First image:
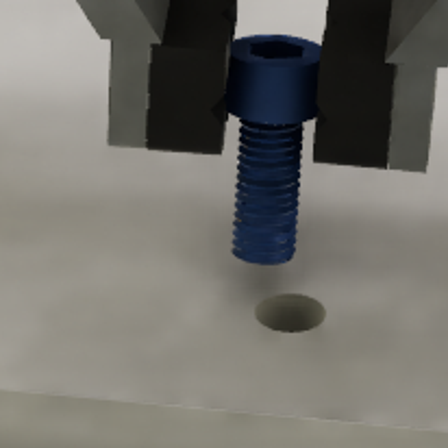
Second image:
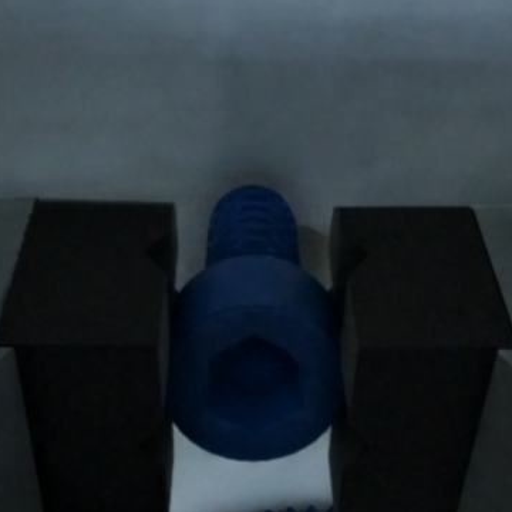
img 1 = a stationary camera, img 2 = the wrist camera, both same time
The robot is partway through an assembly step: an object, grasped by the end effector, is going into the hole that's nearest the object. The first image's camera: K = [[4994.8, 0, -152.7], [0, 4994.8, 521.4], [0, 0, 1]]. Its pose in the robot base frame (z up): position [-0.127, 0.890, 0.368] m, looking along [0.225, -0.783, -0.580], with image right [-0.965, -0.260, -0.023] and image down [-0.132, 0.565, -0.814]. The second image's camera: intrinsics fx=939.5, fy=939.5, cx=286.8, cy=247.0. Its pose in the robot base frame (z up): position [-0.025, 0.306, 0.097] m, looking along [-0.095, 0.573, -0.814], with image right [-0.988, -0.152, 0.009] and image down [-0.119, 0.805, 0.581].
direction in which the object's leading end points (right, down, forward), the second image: [-0.04, -0.41, 0.91]
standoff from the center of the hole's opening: 3.9 mm
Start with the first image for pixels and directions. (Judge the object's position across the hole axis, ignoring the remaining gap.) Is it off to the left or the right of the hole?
left
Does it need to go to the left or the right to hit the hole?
right
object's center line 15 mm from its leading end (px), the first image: (270, 144)
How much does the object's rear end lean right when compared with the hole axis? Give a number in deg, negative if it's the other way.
+2
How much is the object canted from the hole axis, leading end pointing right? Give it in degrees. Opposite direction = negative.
-2
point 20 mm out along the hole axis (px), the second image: (295, 402)
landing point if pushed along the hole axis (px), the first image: (262, 280)
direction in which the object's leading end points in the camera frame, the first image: [-0.03, 0.91, 0.42]
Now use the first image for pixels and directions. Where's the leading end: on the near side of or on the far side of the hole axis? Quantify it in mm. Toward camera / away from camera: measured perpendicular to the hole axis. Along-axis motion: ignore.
7.3 mm to the far side
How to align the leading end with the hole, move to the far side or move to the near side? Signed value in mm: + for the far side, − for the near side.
-7.3
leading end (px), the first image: (263, 254)
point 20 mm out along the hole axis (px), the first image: (294, 177)
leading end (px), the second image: (252, 226)
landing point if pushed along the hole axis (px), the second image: (253, 203)
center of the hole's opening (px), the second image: (292, 262)
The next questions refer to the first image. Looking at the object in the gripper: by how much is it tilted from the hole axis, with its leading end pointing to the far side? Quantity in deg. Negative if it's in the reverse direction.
-11
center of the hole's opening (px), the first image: (290, 312)
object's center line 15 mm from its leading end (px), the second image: (253, 299)
